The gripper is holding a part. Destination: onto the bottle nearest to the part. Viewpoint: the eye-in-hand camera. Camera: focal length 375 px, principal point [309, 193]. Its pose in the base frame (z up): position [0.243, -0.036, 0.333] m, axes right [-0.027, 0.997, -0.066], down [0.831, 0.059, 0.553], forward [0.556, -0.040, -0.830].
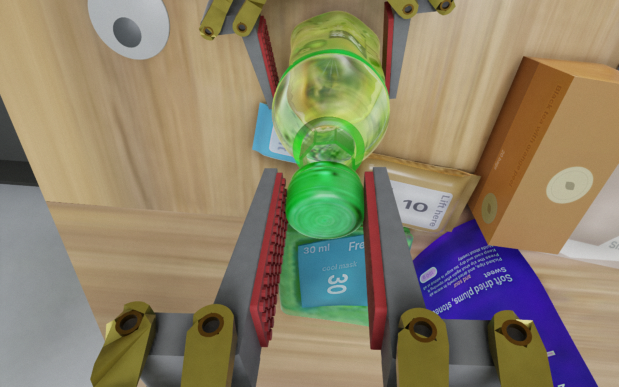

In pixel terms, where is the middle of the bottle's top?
[327, 166]

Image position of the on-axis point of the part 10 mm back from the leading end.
[325, 205]

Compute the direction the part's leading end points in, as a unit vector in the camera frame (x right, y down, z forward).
[0.05, -0.77, 0.63]

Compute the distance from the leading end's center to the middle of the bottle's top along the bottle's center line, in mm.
11

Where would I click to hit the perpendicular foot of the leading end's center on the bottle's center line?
[326, 180]

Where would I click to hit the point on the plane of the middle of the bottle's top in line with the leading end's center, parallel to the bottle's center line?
[326, 170]

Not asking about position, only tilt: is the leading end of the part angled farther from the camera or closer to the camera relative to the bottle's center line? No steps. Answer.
Closer

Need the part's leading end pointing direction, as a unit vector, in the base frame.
[-0.29, -0.02, -0.96]

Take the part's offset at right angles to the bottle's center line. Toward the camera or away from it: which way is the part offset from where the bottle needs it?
Away

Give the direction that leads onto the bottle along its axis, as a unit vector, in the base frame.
[0.00, 0.00, -1.00]

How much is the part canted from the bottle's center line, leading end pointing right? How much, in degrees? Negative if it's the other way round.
-1

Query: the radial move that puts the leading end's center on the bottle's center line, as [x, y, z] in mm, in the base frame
[-2.2, 0.3, 0.0]
